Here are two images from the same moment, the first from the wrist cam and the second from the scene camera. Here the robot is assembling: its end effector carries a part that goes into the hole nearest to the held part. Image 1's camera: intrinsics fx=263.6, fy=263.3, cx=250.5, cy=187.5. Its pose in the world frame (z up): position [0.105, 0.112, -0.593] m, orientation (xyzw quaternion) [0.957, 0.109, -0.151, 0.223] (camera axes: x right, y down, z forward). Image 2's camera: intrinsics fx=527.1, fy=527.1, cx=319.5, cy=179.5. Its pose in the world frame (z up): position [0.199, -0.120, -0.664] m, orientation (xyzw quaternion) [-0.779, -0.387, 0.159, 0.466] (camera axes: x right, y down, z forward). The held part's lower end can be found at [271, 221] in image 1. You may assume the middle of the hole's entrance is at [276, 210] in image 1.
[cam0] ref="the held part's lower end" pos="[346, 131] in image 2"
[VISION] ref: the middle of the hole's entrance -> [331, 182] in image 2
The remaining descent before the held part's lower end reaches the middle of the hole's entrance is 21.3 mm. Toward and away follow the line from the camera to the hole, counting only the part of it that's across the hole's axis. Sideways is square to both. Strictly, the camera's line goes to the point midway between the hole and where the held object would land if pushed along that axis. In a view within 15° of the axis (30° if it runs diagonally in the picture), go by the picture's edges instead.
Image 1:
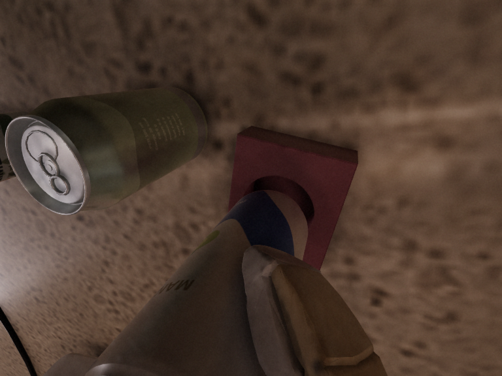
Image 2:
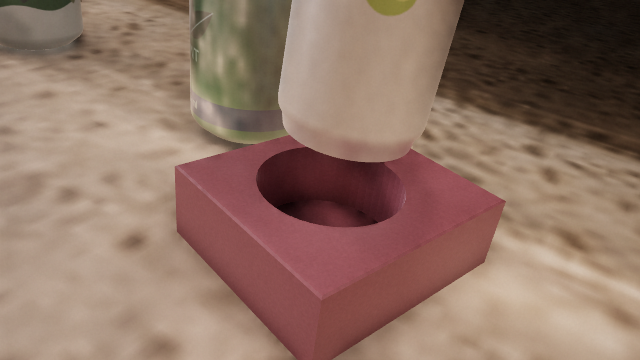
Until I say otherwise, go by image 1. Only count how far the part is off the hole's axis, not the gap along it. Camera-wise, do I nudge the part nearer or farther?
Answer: farther
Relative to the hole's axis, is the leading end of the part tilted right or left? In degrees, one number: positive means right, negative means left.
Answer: 0
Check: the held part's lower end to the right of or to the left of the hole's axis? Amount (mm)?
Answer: Right, 0.4 mm
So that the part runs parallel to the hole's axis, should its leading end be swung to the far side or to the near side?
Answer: Near side
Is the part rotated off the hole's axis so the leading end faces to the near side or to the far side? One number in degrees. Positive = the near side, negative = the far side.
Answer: -4
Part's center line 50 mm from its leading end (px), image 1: [249, 263]
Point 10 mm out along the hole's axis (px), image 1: [273, 216]
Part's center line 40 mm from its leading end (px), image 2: [371, 21]
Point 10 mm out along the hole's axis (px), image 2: [334, 159]
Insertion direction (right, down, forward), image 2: [-0.11, 0.85, 0.51]
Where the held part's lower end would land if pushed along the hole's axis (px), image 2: [339, 181]
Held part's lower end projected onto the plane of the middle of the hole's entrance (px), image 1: [278, 207]
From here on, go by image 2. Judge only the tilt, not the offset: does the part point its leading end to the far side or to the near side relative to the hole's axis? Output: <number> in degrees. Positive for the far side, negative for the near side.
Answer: -2
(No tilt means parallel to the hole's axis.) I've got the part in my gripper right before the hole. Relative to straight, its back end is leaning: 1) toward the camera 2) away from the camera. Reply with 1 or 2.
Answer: 2
